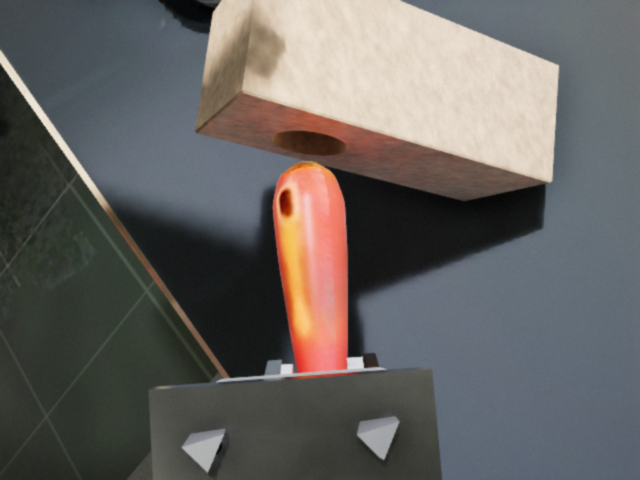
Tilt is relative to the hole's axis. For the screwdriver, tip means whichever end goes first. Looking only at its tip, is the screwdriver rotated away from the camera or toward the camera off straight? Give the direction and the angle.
Away from the camera, 8.2°

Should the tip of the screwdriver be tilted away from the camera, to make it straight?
No

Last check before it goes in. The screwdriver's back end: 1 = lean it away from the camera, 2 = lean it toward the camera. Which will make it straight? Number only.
1

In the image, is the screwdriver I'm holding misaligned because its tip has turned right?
No

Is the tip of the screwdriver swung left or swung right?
It's swung left.

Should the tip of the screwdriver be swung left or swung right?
It should be swung right.
